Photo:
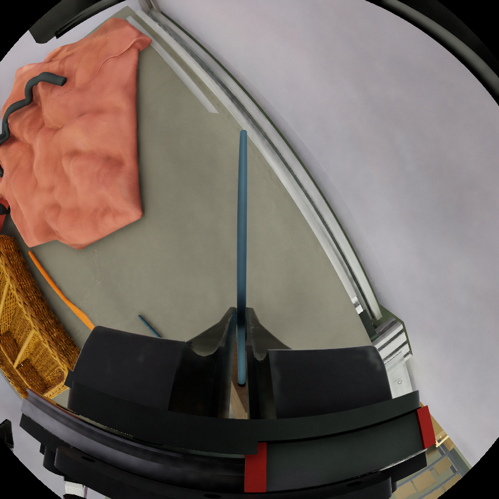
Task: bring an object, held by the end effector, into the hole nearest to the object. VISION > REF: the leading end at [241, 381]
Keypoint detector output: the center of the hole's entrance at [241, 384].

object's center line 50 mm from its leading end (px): [241, 346]
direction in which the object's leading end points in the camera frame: [-0.02, 0.94, 0.35]
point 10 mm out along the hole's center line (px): [241, 376]
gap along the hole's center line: 2.8 mm
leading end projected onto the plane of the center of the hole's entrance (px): [241, 384]
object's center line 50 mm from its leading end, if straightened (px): [242, 338]

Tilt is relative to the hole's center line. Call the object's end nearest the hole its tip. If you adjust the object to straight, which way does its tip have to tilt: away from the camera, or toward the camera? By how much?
Toward the camera, 11 degrees

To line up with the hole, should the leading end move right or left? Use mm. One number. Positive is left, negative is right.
-0.2

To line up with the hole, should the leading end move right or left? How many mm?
right, 0.2 mm

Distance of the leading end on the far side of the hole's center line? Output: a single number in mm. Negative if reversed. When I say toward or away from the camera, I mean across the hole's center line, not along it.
0.0
